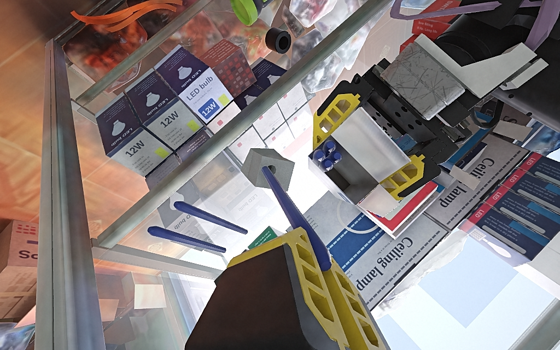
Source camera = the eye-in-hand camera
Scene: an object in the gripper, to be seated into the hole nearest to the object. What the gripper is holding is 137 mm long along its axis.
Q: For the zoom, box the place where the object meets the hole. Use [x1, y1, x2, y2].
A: [200, 120, 300, 220]
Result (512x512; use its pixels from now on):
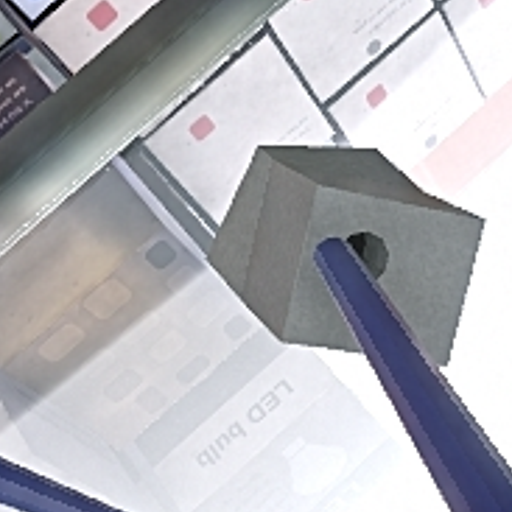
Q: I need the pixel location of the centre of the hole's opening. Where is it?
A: x=362, y=258
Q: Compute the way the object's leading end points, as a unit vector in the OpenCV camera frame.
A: [-0.26, -0.35, 0.90]
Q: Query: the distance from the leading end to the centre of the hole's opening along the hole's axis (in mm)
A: 4 mm
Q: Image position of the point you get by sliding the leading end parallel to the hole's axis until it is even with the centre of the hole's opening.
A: x=326, y=251
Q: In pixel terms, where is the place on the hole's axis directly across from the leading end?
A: x=369, y=263
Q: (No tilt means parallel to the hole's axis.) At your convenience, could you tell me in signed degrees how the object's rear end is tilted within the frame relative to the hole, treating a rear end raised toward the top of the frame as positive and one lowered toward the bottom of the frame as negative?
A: -6°
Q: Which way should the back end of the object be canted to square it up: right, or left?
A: It should be canted right.
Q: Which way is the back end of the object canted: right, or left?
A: It's canted left.
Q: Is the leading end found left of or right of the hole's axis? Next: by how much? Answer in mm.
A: left, 8 mm
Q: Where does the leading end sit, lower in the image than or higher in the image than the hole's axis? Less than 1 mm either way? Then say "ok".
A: higher
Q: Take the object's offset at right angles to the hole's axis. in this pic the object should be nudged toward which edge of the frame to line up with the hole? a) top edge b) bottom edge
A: b
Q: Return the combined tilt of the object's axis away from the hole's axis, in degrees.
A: 9°
